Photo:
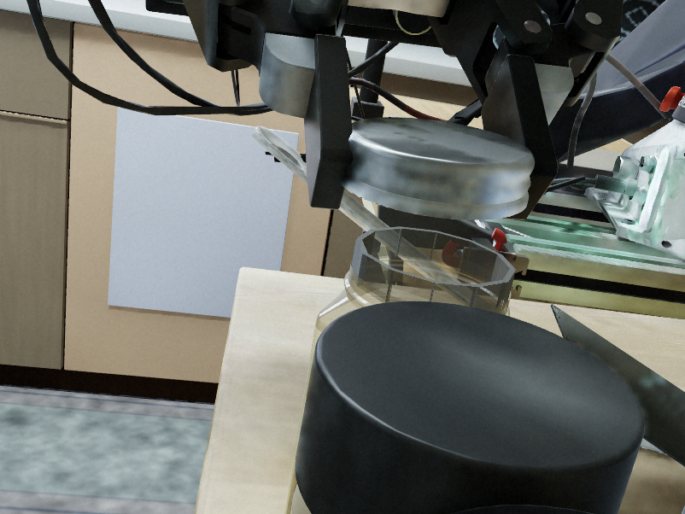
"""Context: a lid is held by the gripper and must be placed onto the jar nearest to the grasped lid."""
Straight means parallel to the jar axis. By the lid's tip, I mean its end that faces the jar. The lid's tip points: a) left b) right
b
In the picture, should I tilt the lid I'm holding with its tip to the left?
Yes
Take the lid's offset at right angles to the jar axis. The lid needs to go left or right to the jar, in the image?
Right
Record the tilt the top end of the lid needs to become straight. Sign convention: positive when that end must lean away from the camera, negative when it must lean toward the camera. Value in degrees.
3°
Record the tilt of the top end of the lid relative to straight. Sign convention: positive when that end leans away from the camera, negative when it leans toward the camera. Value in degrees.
-3°
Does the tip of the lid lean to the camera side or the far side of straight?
It leans to the far side, by 3°.
